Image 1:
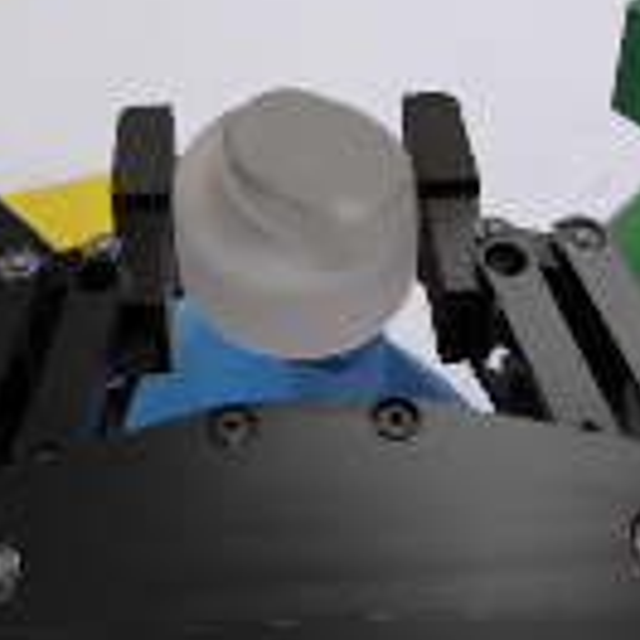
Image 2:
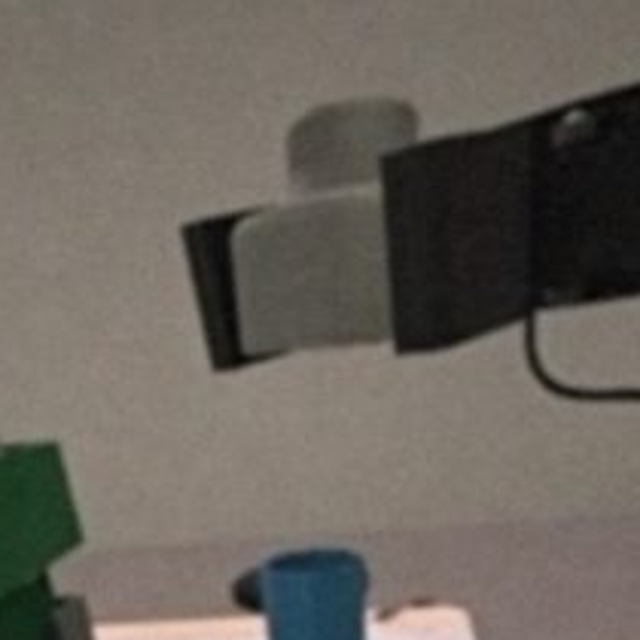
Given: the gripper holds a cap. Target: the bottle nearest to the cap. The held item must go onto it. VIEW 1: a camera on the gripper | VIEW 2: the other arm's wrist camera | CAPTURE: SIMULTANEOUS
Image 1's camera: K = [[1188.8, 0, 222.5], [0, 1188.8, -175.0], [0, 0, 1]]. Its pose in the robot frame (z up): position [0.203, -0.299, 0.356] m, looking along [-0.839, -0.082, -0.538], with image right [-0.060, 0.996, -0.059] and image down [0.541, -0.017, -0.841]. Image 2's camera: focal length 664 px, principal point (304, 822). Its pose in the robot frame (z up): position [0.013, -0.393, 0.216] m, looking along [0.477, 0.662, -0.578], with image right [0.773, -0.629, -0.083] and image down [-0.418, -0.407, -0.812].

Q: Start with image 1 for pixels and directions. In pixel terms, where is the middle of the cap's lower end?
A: (296, 250)
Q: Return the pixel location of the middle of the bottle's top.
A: (329, 327)
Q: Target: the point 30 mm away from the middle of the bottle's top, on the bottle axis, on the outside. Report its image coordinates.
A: (326, 201)
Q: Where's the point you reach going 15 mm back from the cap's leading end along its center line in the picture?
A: (294, 177)
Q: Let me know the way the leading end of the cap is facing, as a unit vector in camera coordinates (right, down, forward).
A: [0.06, 0.84, 0.55]
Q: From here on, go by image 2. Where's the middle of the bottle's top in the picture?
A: (310, 561)
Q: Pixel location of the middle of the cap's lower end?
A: (356, 344)
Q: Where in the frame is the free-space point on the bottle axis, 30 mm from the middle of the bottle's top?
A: (294, 347)
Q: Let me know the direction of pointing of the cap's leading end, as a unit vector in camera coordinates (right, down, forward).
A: [0.08, 0.82, 0.57]
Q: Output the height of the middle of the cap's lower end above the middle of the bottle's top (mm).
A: 29.6
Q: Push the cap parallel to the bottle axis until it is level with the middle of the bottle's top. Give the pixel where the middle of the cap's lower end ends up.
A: (363, 553)
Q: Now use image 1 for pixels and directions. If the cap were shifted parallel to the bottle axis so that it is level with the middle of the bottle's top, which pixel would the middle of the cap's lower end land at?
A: (301, 375)
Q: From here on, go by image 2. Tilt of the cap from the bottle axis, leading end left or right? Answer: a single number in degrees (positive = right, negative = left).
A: 0
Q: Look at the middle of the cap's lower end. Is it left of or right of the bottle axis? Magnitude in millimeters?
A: 9.1 mm right
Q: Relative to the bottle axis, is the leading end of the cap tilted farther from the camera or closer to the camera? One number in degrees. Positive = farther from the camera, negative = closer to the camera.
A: 0
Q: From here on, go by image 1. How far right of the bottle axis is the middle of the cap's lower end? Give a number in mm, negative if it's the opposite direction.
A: -4.5
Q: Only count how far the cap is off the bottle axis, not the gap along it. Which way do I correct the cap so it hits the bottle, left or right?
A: right
